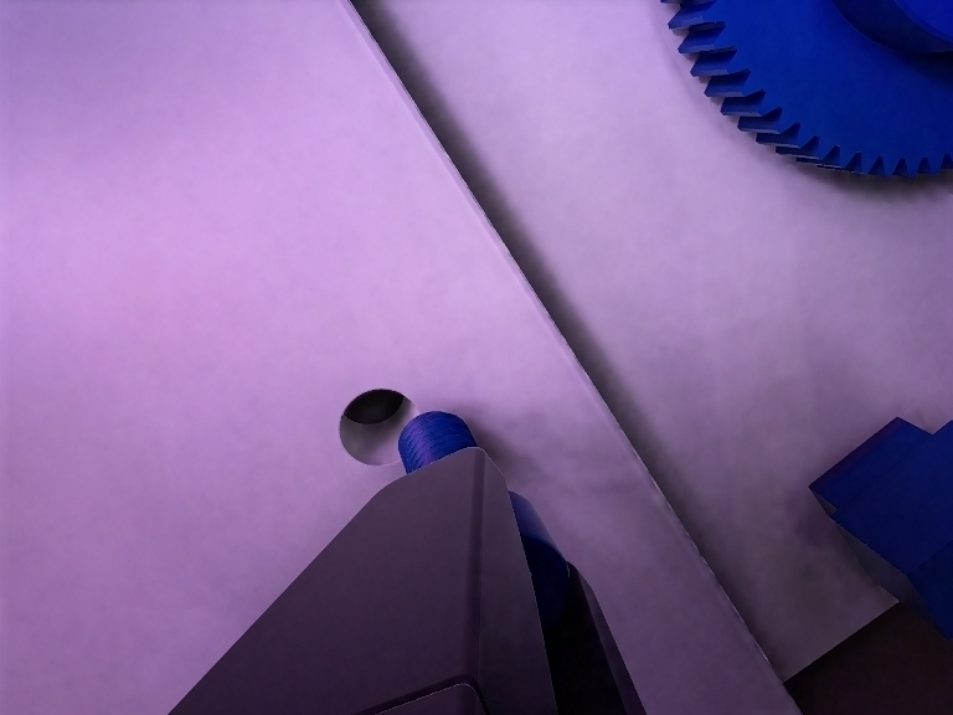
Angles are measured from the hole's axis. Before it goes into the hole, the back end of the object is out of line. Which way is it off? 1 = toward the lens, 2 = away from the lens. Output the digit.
2
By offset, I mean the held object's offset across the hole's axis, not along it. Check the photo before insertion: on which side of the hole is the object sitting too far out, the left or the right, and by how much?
The right, 5.0 mm
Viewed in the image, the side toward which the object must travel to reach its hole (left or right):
Left
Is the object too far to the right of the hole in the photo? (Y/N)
Y
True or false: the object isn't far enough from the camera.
False
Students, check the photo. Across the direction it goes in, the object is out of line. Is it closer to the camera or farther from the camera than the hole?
Farther
